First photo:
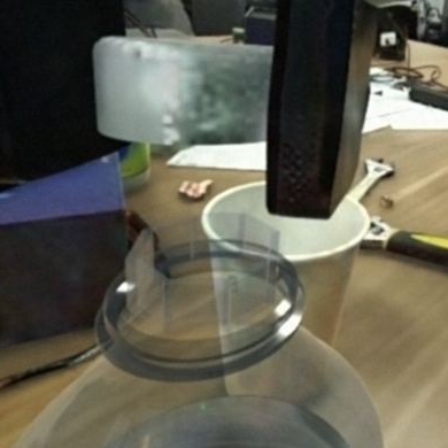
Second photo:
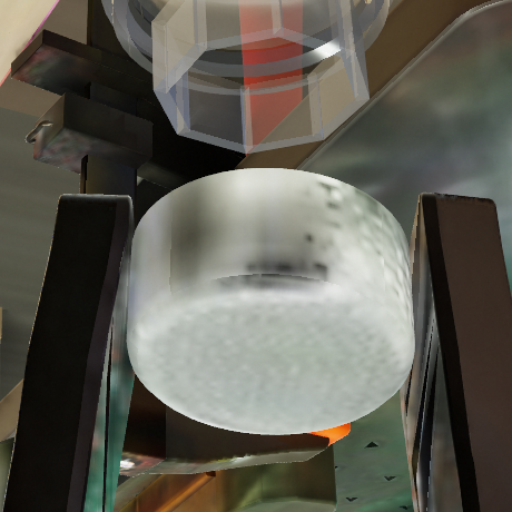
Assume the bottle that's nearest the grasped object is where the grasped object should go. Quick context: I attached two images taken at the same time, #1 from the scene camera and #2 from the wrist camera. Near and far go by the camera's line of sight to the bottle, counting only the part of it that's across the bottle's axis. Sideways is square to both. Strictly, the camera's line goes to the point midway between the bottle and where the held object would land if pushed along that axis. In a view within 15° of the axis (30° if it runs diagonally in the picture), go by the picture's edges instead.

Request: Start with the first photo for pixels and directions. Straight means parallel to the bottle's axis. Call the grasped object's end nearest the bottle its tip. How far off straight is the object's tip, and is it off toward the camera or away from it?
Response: 9°, toward the camera
